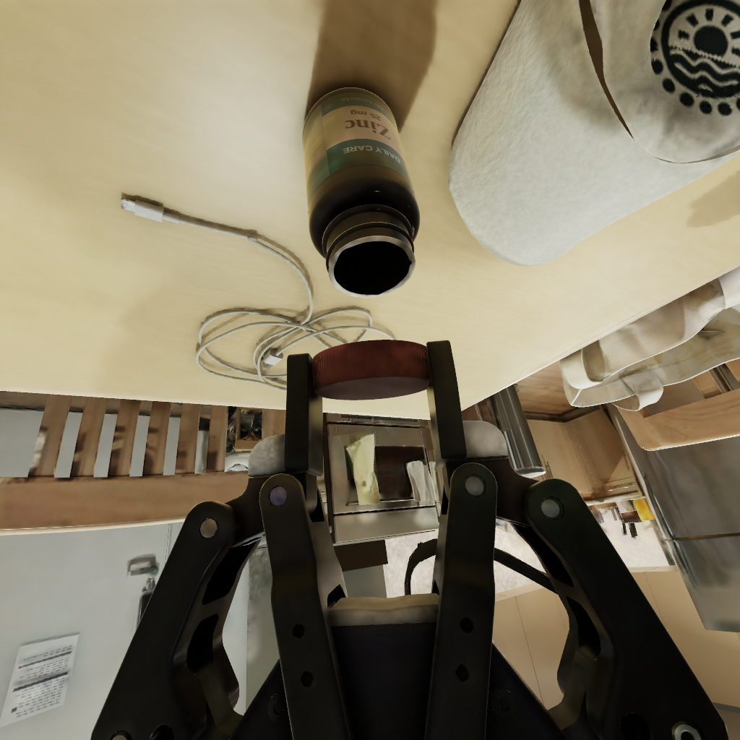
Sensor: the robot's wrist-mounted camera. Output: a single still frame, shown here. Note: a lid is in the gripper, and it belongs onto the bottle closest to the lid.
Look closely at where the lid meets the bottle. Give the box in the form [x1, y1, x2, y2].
[230, 170, 520, 460]
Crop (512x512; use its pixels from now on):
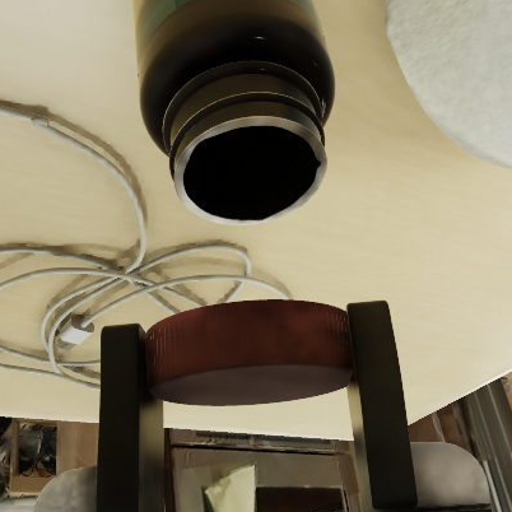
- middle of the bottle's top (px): (251,178)
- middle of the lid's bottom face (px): (250,333)
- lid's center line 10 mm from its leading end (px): (253,383)
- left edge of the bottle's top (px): (174,191)
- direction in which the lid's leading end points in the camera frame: [-0.07, -0.97, 0.24]
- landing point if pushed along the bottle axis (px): (226,176)
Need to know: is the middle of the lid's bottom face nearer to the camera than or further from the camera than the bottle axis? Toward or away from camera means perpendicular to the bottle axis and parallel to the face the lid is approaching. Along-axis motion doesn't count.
nearer
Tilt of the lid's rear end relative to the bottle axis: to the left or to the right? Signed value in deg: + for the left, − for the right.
4
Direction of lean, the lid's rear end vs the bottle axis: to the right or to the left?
left
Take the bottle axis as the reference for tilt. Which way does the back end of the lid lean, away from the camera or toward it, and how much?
Away from the camera, 12 degrees.
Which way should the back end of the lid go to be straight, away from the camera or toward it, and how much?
Toward the camera, 12 degrees.
